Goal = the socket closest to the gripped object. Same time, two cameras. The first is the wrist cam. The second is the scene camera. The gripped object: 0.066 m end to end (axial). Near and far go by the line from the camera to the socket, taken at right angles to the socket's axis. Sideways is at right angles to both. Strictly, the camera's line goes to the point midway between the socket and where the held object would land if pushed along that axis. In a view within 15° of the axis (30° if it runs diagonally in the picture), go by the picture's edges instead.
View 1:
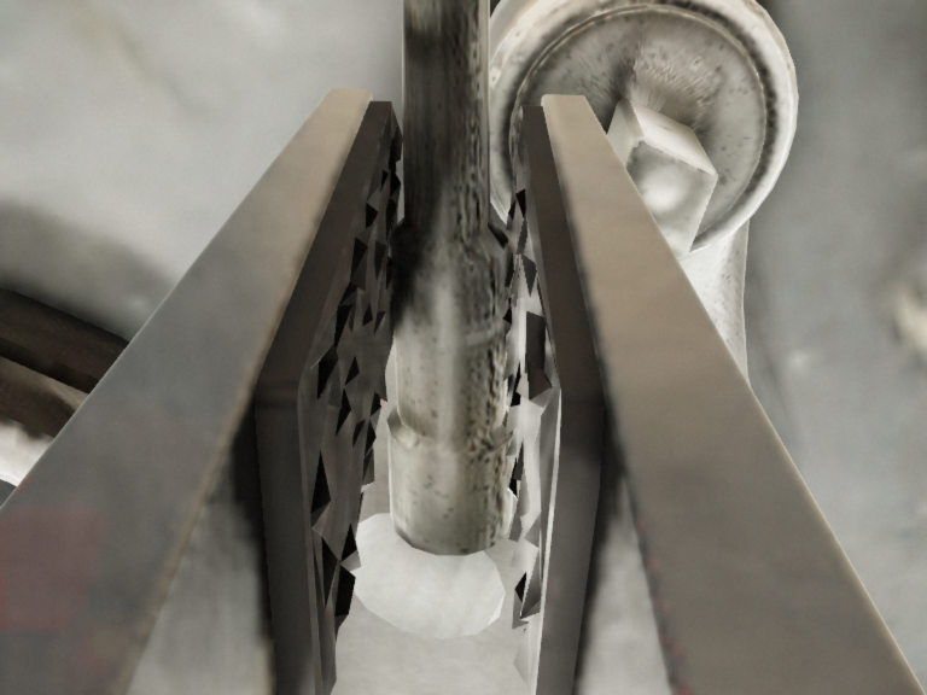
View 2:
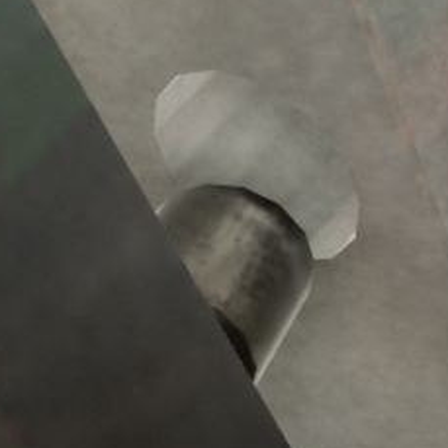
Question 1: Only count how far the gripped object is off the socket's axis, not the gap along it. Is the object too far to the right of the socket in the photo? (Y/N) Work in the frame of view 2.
Y

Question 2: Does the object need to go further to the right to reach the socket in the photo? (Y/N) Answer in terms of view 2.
N

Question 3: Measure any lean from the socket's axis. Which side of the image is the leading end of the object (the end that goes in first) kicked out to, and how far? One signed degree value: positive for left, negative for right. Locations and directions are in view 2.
8°

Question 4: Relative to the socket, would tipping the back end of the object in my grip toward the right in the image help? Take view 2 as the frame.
No

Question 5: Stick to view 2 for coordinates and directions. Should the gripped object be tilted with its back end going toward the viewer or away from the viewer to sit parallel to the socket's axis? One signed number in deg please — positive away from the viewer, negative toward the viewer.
+18

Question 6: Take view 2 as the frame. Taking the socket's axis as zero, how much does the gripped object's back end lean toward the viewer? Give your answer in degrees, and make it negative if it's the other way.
+18

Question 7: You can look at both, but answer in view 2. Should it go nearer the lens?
Yes

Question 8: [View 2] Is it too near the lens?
No
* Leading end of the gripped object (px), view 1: (451, 516)
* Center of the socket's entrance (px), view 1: (423, 571)
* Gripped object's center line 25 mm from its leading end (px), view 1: (449, 328)
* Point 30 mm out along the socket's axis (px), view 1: (521, 358)
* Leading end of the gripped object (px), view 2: (230, 253)
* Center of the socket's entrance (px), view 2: (254, 166)
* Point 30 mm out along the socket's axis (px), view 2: (11, 422)
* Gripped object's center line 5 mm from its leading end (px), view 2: (208, 290)
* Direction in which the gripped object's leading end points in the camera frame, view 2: [0.31, -0.50, 0.81]
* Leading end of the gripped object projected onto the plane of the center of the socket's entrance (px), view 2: (268, 212)
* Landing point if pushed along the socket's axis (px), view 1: (436, 547)

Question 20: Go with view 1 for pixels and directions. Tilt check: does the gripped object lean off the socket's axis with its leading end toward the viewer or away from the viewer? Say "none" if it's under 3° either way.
Away

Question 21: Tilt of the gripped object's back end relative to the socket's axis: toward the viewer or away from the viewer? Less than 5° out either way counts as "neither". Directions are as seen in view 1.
Toward
